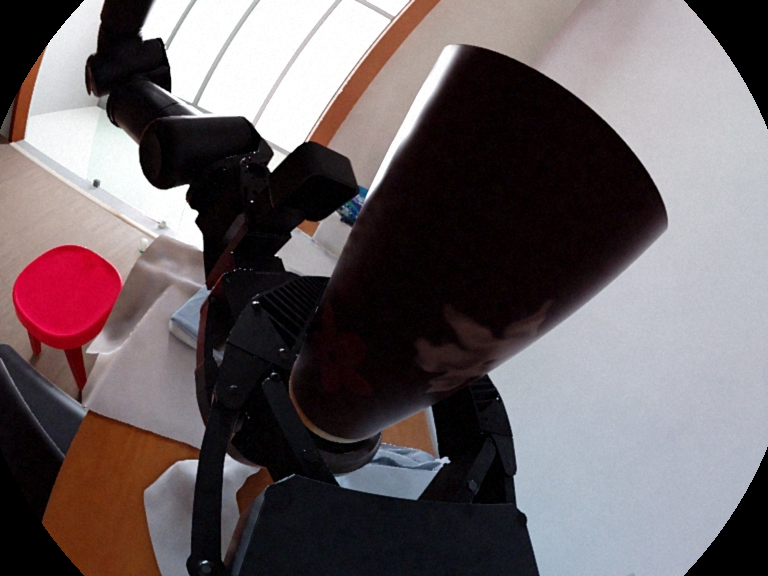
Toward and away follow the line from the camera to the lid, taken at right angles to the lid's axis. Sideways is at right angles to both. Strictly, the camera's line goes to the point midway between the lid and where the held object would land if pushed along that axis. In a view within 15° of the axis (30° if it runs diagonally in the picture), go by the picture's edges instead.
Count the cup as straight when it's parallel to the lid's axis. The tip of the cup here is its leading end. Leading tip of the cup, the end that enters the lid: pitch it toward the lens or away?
Toward the lens
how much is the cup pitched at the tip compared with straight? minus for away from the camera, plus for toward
-13°
